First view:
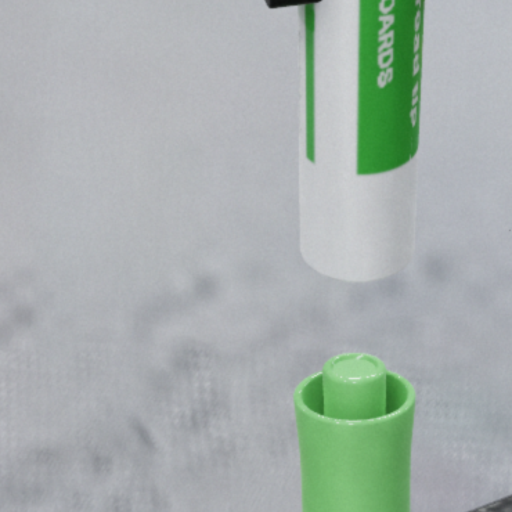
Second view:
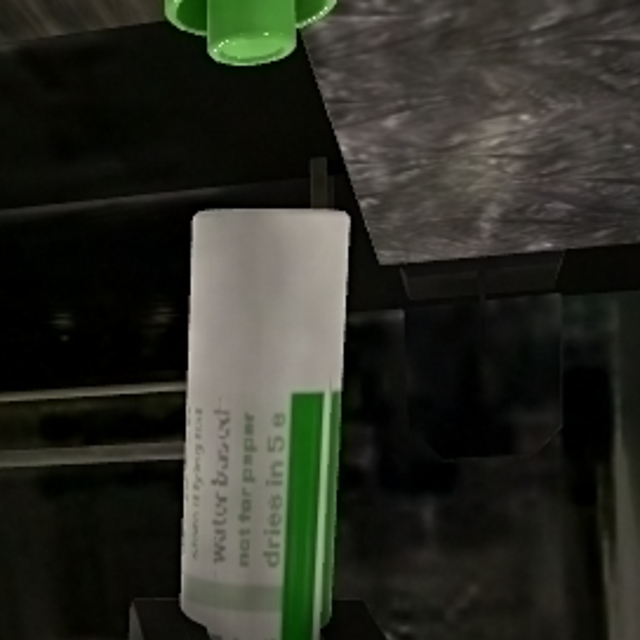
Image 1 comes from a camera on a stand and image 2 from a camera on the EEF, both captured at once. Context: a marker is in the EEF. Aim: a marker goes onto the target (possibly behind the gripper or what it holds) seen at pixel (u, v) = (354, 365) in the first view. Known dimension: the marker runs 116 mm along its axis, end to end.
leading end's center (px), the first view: (357, 251)
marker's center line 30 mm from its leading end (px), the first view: (359, 74)
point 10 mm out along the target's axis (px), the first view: (353, 306)
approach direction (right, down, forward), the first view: [0.01, 0.86, 0.51]
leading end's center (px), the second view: (270, 211)
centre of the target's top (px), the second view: (251, 52)
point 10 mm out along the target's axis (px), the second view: (254, 143)
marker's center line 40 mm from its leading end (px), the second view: (256, 570)
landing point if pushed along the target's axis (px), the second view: (266, 45)
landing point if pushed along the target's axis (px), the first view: (358, 359)

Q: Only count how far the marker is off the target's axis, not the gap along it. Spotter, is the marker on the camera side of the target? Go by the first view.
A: No

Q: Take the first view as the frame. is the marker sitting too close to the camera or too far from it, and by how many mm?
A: too far from the camera, 2 mm

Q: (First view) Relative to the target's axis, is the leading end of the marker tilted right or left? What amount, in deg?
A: left, 1.2°

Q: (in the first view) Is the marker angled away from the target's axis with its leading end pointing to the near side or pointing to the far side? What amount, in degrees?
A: far side, 10.9°

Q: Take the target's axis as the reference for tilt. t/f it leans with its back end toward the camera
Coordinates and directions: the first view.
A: true

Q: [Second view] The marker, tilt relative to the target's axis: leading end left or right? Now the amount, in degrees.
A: right, 3.9°

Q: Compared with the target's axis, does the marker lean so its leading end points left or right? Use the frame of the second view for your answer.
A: right
